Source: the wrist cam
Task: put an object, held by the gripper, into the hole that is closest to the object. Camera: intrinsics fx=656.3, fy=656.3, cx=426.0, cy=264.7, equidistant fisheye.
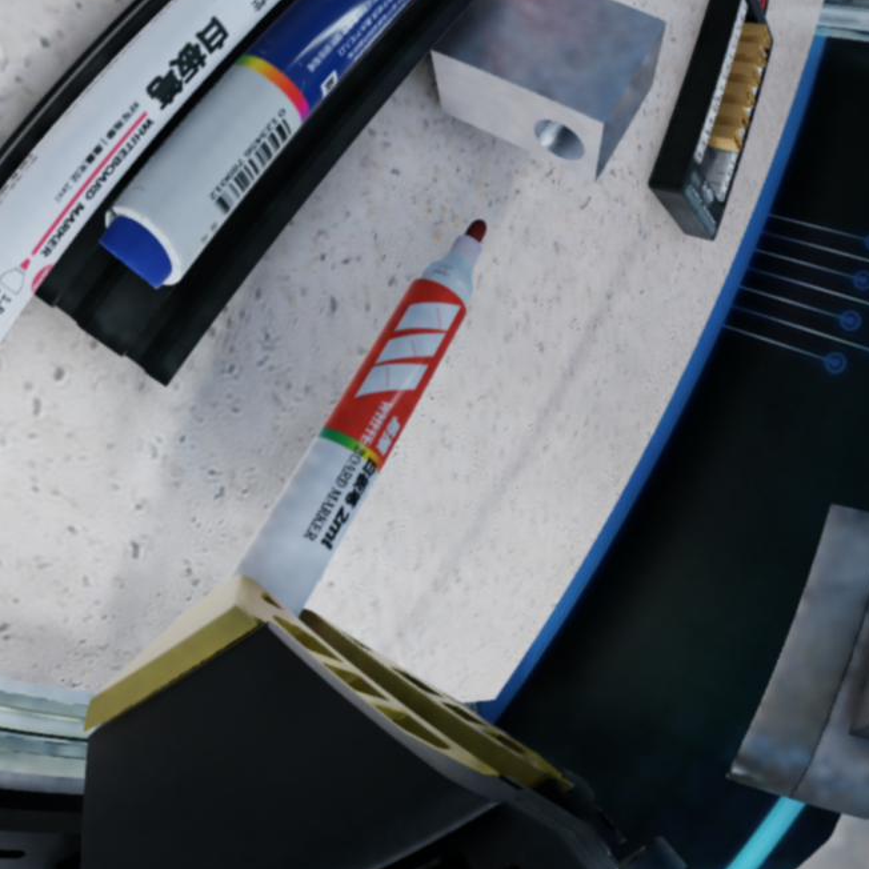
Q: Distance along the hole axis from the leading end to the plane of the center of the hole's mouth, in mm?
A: 34 mm
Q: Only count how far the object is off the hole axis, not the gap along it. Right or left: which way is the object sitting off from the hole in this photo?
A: left
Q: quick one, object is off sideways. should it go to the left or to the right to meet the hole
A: to the right
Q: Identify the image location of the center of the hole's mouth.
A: (559, 140)
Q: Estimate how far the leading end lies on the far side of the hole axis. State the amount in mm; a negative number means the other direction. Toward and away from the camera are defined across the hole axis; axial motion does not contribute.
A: -1
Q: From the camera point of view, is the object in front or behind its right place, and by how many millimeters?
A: In front, 1 mm
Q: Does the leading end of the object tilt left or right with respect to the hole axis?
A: Left
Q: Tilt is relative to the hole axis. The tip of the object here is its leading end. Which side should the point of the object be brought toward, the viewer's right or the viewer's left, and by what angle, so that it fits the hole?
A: The viewer's right, 4°
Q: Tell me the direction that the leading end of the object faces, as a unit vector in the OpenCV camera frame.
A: [0.45, -0.74, 0.50]
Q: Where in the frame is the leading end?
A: (482, 221)
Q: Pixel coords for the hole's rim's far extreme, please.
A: (550, 152)
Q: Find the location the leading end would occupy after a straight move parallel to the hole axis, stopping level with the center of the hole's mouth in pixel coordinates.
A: (545, 128)
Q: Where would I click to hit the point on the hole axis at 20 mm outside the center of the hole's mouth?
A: (523, 193)
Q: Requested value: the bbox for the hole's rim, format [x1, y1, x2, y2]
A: [533, 119, 584, 160]
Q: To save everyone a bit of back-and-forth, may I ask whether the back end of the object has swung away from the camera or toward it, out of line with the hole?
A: Toward
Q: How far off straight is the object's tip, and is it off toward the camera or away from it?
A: 14°, away from the camera
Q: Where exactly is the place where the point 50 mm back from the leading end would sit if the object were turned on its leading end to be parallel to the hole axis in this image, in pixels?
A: (371, 382)
